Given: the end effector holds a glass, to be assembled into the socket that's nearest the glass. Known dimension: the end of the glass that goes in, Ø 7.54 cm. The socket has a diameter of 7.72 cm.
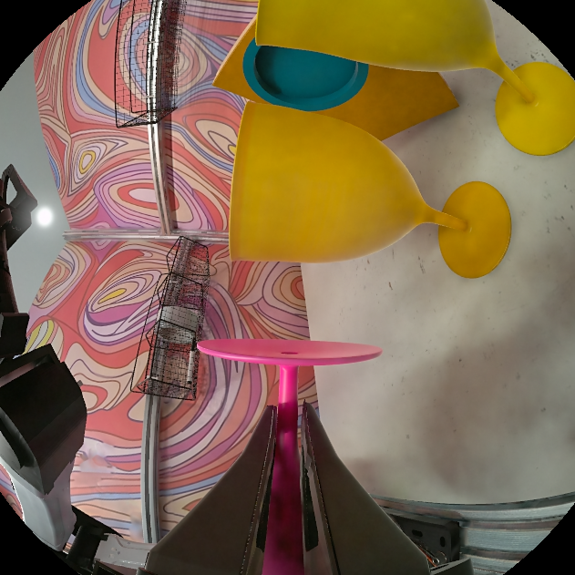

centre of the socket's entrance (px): (305,70)
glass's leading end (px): (289,345)
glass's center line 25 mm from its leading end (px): (288,402)
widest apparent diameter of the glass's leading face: 186 px
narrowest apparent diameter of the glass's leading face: 19 px
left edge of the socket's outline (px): (253,71)
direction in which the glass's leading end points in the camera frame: [0.03, -0.99, 0.13]
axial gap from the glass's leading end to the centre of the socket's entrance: 187.8 mm
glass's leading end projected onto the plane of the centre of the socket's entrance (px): (299,62)
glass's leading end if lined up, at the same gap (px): (301,343)
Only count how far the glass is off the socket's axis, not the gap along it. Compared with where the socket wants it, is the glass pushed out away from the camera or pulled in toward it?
Pulled in
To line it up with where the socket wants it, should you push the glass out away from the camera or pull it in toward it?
Push out
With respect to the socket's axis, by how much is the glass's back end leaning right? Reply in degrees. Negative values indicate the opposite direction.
0
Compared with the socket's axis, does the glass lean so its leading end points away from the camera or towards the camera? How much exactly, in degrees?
1 deg away
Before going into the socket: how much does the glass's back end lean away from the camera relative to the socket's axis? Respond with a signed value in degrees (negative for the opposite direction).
-1
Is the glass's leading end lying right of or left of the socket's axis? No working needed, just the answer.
left
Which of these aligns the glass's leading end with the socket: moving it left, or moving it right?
right
